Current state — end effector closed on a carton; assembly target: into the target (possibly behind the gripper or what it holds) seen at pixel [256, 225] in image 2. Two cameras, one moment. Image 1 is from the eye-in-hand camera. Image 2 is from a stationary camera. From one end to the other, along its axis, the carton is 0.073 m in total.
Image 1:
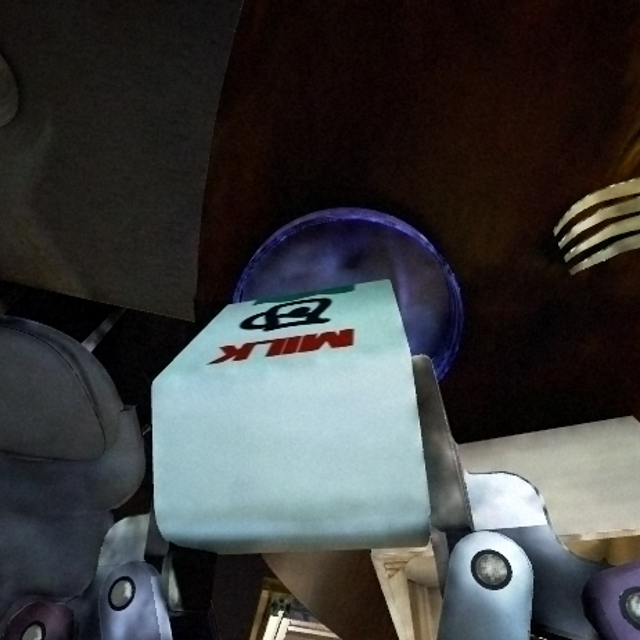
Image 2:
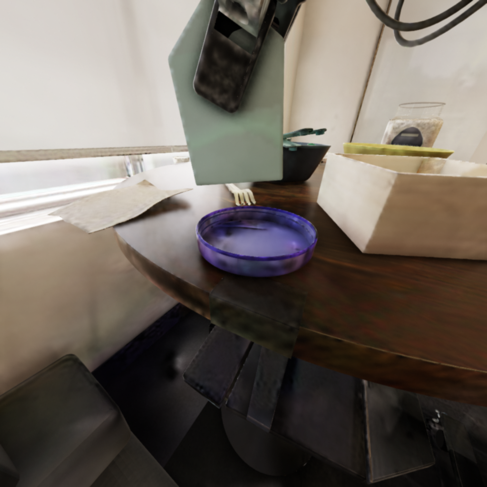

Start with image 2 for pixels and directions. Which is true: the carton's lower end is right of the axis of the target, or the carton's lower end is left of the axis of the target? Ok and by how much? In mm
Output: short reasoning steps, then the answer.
Leading end at [244, 174], target at [256, 225]
Gap along the axis ≈ 39.5 mm
Pushed straight in, it lands at [242, 227]
Its miss has a component of 13.9 px left
Scale that way ≈ 1.26 px/mm
Offset = 13.9 / 1.26 = 11.0 mm
=> left, 11.0 mm

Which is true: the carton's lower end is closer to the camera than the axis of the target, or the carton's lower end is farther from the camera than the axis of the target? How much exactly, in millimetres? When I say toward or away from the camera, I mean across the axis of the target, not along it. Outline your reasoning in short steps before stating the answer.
Image 2: leading end at [244, 174], target at [256, 225]
Image 1: leading end at [320, 365], target at [344, 335]
Let g be the gap along the axis, d the offset away from image 2's camera, and s the offset to the right in image 2
s ≈ -11.0 mm
In image 2 it looks 33.5 mm out along the axis: 0.91 g + 0.41 d + 0.02 s = 33.5
In image 1 it looks -7.9 mm across the axis (right is positive): 0.98 d + 0.21 s = -7.9
Solving: g = 39.6 mm, d = -5.7 mm
=> closer, 5.7 mm

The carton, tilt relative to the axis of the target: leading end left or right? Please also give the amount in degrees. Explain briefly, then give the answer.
Leading end at [244, 174]
50 mm back along its center line: [236, 79]
If it were straight, that would be at [247, 78]
The difference has a component of 11.6 px left
At about 1.83 px/mm, that's 11.6 / 1.83 = 6.3 mm
Its tail end leans asin(6.3 / 50) = 7° that way, so its leading end points right
=> right, 7°

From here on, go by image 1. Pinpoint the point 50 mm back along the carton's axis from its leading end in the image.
[305, 455]

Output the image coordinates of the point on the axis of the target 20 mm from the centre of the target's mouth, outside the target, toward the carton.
[344, 359]

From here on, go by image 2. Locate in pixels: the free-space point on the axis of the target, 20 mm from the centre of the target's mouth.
[258, 201]

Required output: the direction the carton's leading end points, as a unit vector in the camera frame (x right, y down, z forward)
[0.09, 0.86, 0.50]

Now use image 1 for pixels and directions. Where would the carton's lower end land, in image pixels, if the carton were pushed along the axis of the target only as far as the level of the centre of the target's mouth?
[323, 314]

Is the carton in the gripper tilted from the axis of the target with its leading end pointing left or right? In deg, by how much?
right, 2°
